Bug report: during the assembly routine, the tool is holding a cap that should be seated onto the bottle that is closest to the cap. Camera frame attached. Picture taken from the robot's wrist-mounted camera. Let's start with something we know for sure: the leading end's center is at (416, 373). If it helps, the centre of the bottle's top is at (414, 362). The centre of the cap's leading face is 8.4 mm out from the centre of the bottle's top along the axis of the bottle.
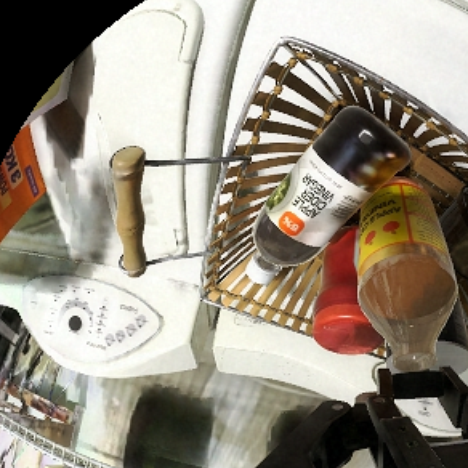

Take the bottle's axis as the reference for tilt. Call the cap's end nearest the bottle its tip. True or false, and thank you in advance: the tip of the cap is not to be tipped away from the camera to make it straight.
False
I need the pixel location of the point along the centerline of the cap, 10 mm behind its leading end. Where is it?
(417, 391)
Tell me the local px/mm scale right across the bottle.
1.7
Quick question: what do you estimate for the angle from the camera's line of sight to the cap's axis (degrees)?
85 degrees
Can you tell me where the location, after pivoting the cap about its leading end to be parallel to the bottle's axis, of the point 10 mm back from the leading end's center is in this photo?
(417, 390)
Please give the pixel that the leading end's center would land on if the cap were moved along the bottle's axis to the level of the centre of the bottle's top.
(415, 360)
